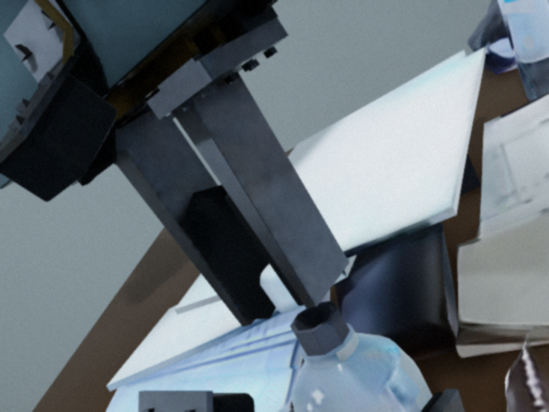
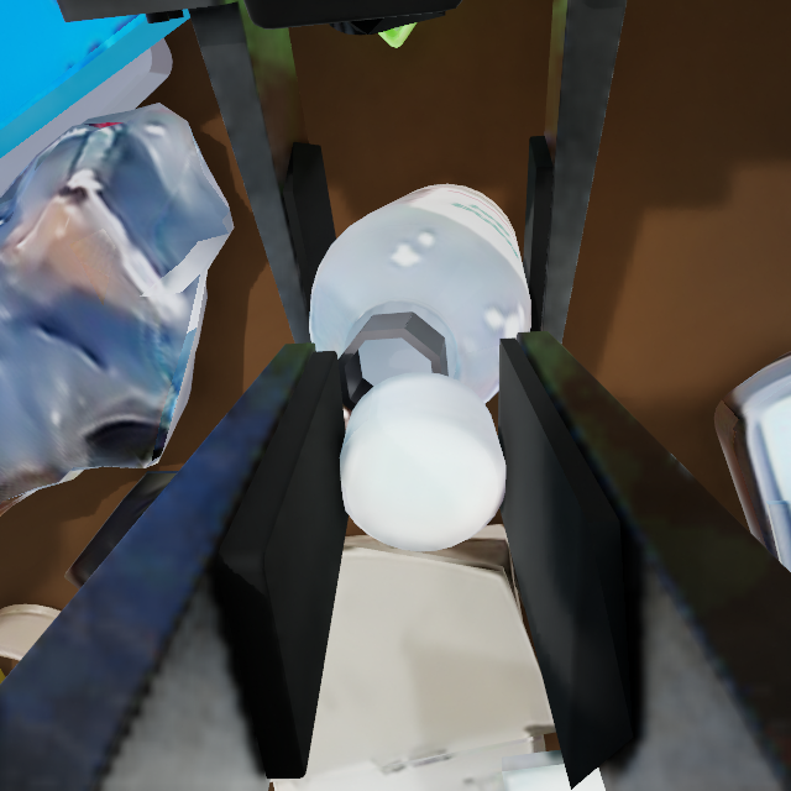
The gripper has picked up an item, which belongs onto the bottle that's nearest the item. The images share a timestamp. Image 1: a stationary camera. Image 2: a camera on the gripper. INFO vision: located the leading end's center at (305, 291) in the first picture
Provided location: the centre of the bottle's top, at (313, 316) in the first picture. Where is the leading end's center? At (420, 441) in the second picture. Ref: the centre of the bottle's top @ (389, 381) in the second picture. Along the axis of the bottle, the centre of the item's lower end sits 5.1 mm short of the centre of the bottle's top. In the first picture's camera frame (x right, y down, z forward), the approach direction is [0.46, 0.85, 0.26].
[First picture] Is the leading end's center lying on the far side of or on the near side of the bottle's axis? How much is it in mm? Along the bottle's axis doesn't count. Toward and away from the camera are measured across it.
far side, 8.9 mm
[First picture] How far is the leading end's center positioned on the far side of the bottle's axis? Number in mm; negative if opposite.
8.9
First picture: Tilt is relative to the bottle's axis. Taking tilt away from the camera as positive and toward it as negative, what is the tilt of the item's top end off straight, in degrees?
+5°
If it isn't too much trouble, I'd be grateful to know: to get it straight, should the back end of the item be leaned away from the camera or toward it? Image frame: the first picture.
Toward
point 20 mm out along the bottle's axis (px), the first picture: (285, 265)
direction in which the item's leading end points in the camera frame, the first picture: [0.55, 0.81, 0.19]
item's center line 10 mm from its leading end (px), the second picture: (421, 477)
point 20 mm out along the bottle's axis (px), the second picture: (360, 445)
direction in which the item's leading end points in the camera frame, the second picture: [0.03, -0.39, 0.92]
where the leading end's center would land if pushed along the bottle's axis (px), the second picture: (424, 426)
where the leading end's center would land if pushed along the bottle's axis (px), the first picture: (311, 304)
